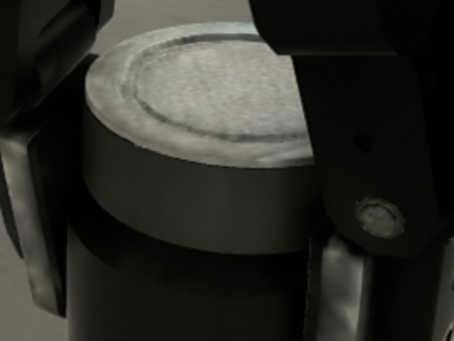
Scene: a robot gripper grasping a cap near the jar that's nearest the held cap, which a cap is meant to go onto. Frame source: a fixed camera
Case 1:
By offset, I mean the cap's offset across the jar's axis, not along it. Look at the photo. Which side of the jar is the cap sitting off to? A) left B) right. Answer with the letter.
B

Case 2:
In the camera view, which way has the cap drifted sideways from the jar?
To the right

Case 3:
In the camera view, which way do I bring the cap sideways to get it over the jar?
To the left

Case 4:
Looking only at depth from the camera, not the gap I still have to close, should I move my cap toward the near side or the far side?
Toward the near side.

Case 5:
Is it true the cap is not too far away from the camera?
No
